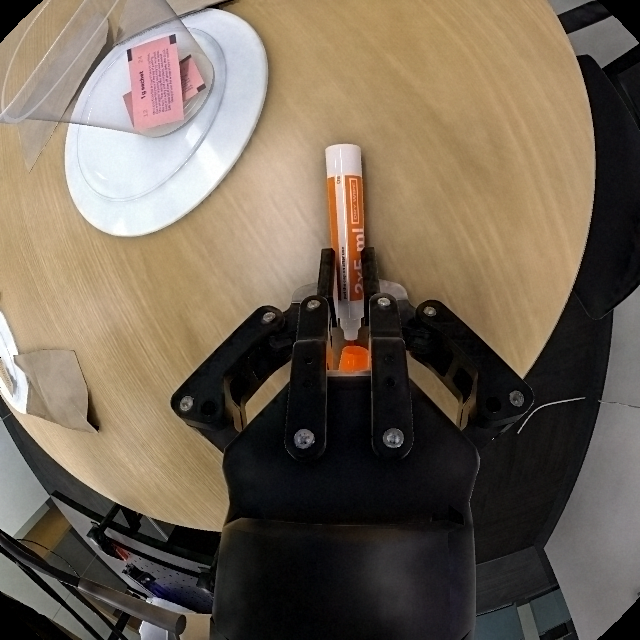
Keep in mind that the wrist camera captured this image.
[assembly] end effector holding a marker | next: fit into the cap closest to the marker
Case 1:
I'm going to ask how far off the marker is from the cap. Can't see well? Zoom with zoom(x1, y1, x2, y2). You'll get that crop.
zoom(310, 280, 410, 380)
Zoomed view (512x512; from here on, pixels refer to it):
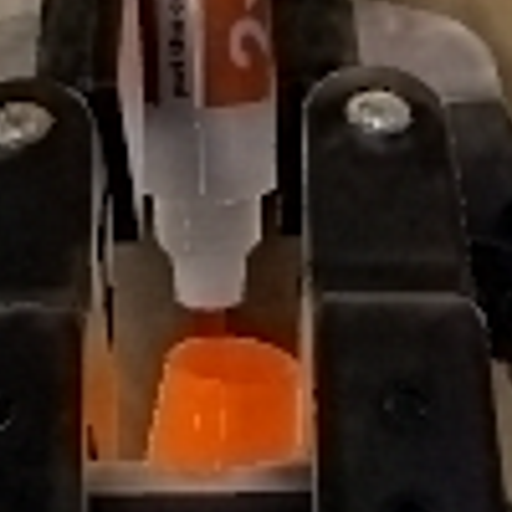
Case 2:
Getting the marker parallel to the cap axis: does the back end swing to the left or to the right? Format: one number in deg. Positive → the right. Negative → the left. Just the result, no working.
6
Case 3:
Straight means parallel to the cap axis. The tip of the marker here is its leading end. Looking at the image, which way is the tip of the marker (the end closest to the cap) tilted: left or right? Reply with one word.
right
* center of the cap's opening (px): (234, 360)
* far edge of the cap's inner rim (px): (235, 339)
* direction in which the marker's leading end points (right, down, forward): [0.05, 0.96, 0.29]
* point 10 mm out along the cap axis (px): (242, 277)
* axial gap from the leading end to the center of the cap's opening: 1.7 mm
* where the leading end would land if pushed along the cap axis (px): (209, 358)
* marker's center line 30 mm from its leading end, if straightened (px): (235, 83)
